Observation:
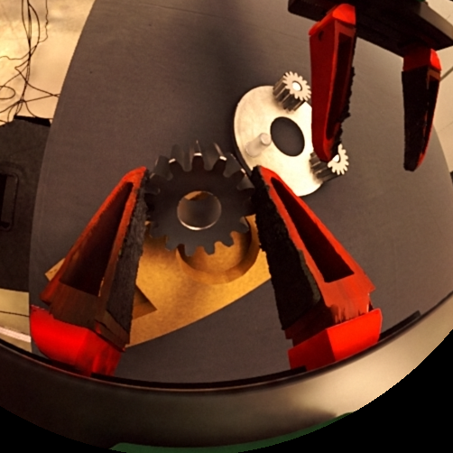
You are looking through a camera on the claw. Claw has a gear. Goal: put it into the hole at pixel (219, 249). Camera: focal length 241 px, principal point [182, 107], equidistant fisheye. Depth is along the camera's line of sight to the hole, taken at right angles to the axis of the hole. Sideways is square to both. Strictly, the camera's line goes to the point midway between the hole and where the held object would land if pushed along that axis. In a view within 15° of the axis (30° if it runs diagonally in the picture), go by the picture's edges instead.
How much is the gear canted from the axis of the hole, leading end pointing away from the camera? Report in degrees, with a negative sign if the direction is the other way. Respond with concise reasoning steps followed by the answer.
If it were straight, the gear would be seen about 8° from end-on
It's seen about 22° from end-on
Its rear end leans 22 - 8 = 14° away from the camera, so its leading end points towards the camera
Answer: -14

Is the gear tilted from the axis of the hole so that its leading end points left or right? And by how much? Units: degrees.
8 deg right

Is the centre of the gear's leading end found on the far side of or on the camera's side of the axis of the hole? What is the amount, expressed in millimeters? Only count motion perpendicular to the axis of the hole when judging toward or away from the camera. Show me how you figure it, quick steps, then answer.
Leading end at [195, 185], hole at [219, 249]
Gap along the axis ≈ 8.5 mm
Pushed straight in, it lands at [194, 183]
Its miss has a component of 70.4 px towards the camera
Scale that way ≈ 1.9 px/mm
Offset = 70.4 / 1.9 = 37.1 mm
Answer: 37.1 mm to the camera's side

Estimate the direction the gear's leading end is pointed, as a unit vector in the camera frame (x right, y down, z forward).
[0.01, -0.06, 1.00]

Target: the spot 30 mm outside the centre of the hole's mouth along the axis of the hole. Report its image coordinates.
[232, 275]
